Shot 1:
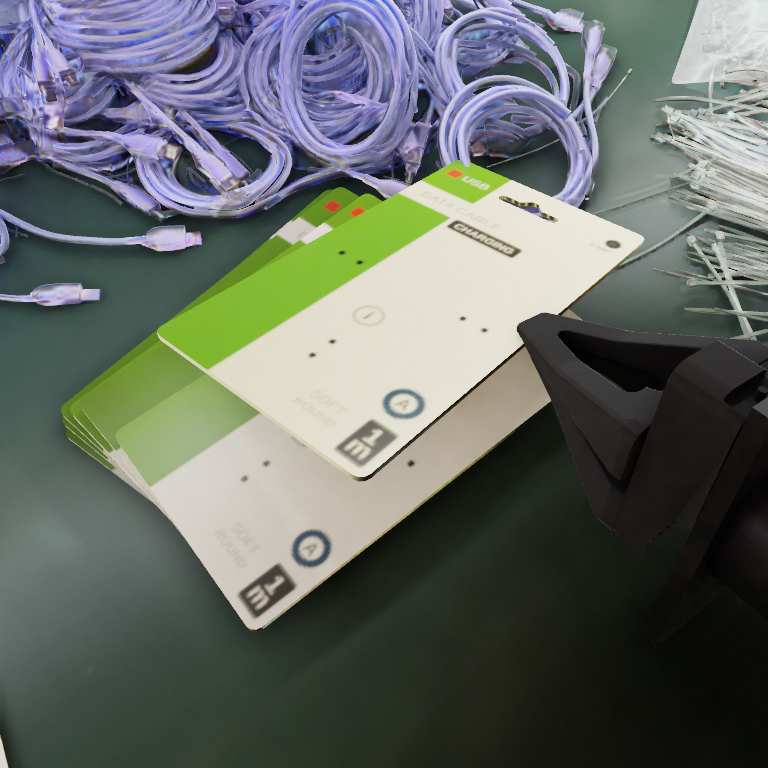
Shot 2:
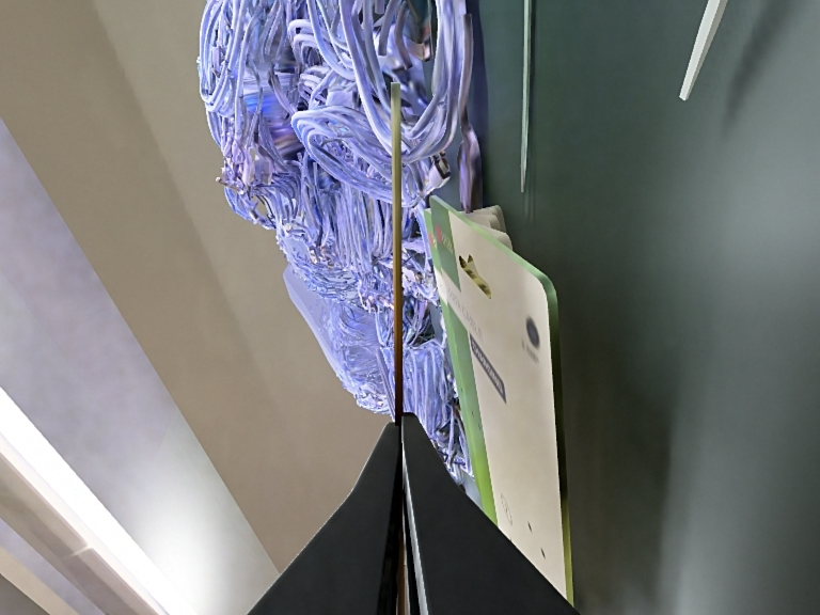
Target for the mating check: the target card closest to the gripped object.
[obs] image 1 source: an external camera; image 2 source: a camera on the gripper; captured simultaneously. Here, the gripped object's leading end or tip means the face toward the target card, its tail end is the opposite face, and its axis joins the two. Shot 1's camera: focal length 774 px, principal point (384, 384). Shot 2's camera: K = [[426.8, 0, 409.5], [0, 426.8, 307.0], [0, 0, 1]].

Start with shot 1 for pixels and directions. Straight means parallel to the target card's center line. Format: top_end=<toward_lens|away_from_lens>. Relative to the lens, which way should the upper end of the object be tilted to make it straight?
top_end=toward_lens
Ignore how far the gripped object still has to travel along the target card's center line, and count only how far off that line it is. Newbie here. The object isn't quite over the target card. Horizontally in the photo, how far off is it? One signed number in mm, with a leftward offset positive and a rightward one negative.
-21.3 mm
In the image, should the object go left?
Yes
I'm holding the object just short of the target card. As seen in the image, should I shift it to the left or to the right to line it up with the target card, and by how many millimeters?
To the left, 21.3 mm
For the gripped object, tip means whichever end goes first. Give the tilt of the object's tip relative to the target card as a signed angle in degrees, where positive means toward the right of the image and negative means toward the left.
-3°
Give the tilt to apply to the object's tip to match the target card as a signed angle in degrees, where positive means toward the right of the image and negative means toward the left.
+3°
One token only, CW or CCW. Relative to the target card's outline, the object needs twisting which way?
CW
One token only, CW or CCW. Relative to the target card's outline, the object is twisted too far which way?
CCW
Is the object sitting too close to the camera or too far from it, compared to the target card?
Too far
